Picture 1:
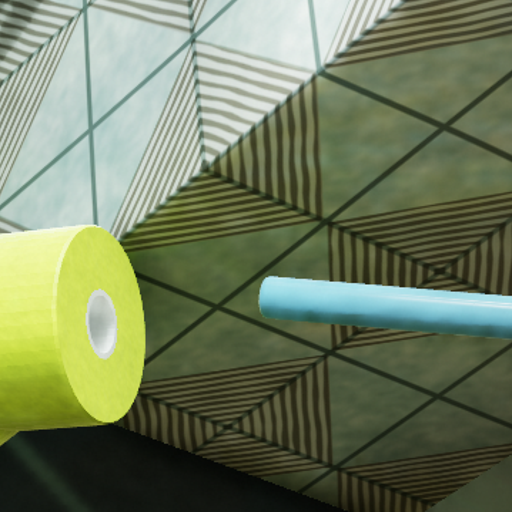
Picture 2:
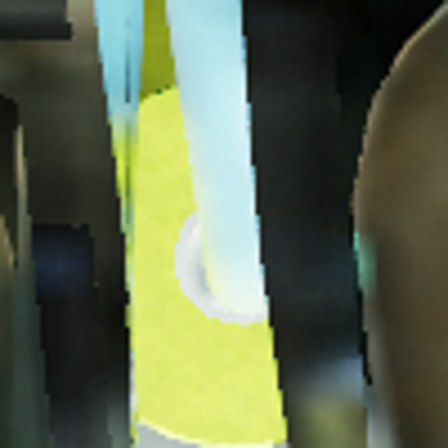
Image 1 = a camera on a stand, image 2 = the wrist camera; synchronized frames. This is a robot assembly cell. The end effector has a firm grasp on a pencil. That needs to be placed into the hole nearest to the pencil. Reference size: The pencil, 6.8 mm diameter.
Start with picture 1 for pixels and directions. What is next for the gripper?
Swing the pencil's back end 10° toward the top of the picture and 9° nearer to the camera, pivoting on its leading end. Move the pencil 2.0 mm toward the bottom of the picture and 2.1 mm nearer to the camera. Then slide it straight in.
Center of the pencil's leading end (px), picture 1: (262, 296)
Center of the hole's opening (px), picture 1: (101, 324)
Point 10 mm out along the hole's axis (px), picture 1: (156, 319)
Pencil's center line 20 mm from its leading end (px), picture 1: (384, 307)
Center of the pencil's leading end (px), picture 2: (250, 274)
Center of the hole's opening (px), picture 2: (239, 258)
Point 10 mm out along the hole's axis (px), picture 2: (253, 256)
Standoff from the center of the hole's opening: 28.1 mm
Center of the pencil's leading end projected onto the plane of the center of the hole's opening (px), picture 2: (212, 278)
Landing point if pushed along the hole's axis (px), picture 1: (106, 311)
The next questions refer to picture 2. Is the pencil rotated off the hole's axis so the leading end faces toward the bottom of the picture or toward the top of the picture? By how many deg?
11° down
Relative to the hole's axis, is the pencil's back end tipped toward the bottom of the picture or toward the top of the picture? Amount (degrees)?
11° up
